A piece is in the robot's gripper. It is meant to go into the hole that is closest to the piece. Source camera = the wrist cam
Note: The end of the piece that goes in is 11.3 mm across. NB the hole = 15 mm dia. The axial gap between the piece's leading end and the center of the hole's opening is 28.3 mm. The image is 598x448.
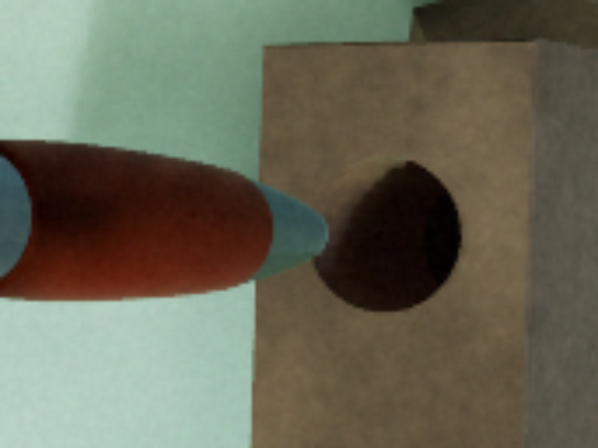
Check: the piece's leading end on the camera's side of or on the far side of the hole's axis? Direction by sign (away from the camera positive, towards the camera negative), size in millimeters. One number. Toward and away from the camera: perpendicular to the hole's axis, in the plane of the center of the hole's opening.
-4.9

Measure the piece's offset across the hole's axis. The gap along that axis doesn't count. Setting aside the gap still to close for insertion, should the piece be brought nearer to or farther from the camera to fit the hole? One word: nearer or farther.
farther

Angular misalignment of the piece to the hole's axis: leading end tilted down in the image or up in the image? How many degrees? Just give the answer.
0°

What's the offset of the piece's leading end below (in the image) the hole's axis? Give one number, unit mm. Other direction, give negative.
0.3

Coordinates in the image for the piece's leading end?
[306, 234]

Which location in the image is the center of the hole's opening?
[383, 234]

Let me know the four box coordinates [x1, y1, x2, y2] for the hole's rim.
[307, 156, 461, 312]

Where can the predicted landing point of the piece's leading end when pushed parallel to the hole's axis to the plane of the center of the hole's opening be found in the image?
[434, 240]
